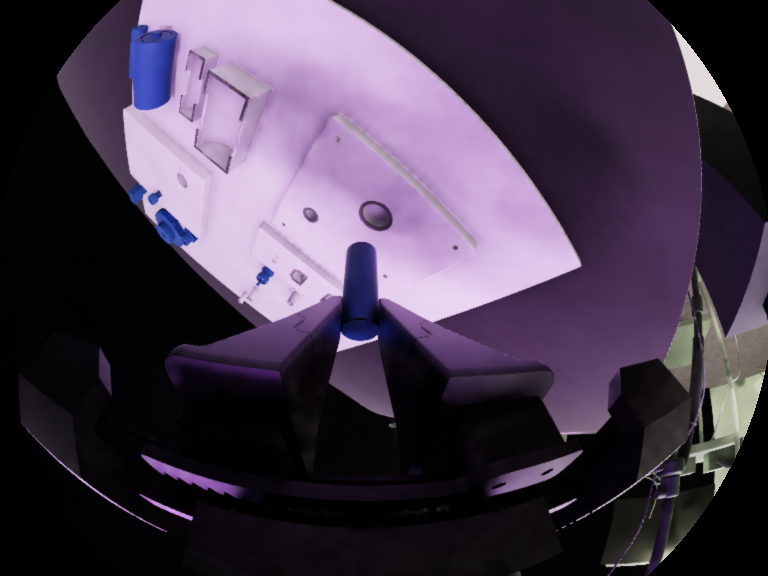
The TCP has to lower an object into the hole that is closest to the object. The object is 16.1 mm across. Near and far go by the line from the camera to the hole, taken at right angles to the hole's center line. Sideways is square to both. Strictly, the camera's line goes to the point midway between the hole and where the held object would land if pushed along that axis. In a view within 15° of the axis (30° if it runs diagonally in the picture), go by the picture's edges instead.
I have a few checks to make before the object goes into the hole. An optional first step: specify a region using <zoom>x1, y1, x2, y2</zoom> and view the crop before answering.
<zoom>220, 140, 430, 350</zoom>
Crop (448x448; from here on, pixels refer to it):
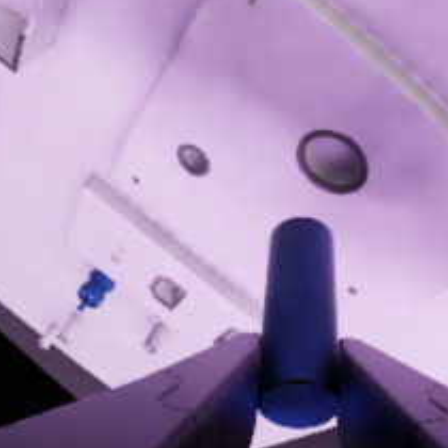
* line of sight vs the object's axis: 39°
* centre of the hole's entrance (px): (331, 162)
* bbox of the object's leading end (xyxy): [269, 215, 334, 265]
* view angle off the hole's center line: 42°
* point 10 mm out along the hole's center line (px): (317, 183)

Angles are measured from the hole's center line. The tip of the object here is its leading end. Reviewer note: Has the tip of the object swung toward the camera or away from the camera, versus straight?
The tip has swung 15° away from the camera.

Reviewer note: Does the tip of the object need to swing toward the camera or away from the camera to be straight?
The tip needs to swing 15° toward the camera.
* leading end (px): (302, 241)

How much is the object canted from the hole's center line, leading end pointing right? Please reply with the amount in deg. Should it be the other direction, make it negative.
-18

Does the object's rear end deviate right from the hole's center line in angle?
yes
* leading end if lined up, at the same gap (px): (287, 228)
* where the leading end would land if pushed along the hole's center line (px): (344, 174)

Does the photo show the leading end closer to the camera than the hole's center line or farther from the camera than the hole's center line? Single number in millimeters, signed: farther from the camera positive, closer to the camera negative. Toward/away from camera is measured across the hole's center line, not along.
1

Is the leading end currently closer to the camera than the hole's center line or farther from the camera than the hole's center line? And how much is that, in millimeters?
1 mm farther
